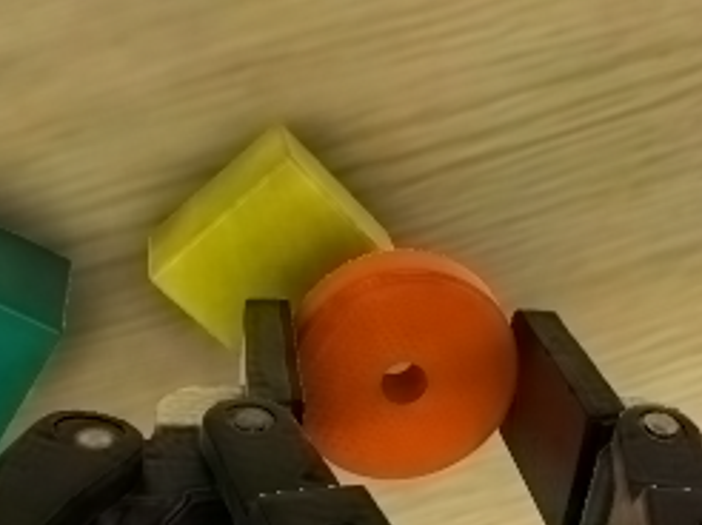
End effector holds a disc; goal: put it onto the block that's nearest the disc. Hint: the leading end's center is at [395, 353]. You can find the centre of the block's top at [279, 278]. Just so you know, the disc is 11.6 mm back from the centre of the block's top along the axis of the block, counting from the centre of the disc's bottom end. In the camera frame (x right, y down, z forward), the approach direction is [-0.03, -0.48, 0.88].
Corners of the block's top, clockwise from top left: [145, 280], [289, 156], [408, 277], [269, 387]
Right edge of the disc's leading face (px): [503, 321]
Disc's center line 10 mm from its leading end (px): [405, 382]
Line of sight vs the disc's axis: 28°
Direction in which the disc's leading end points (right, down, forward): [0.01, -0.37, 0.93]
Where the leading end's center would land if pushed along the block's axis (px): [381, 316]
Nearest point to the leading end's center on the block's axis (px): [287, 315]
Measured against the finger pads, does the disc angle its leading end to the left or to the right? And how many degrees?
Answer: 0°
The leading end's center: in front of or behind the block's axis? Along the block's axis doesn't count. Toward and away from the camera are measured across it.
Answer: Behind
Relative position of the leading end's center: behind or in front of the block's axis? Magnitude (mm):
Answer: Behind, 12.8 mm
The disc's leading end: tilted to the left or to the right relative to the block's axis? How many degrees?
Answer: 0°
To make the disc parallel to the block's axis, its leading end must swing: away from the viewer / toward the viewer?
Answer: Toward
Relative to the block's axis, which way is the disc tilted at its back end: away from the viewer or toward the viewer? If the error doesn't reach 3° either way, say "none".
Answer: Toward
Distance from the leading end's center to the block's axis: 19.7 mm
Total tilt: 7°
